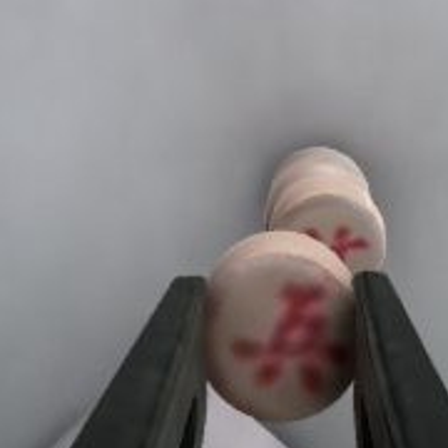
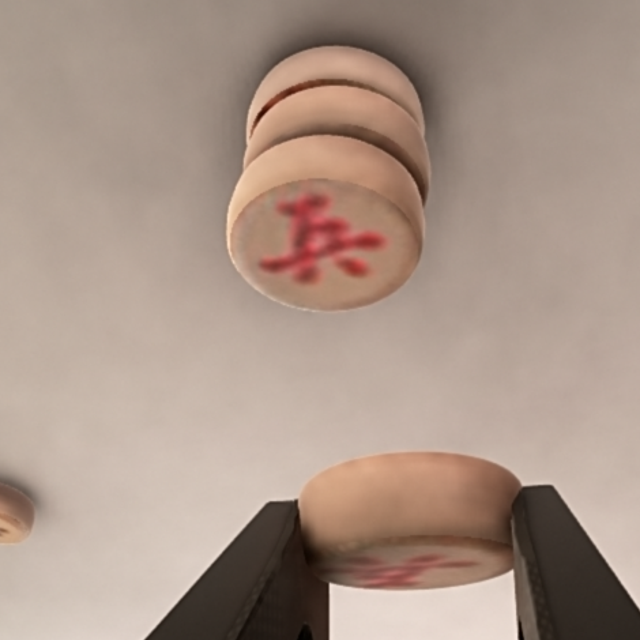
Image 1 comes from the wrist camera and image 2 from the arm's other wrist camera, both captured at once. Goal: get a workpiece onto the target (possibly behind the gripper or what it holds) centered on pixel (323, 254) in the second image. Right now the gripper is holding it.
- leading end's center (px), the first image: (280, 306)
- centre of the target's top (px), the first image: (328, 249)
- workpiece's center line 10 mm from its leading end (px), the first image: (279, 340)
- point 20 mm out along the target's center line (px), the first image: (336, 310)
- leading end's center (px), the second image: (410, 486)
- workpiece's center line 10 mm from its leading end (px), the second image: (414, 570)
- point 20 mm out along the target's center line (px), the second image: (313, 376)
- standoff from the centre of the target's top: 30.6 mm
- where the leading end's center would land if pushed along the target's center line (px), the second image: (409, 290)
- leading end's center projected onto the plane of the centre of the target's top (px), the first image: (280, 212)
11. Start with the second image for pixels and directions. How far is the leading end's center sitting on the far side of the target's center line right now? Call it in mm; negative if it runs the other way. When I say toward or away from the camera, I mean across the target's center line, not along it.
6.7
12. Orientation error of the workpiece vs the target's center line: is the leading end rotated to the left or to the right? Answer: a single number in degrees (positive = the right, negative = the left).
-2
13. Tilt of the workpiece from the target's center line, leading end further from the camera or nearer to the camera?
nearer
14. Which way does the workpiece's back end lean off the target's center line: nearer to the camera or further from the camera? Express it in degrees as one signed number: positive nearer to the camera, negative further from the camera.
-10
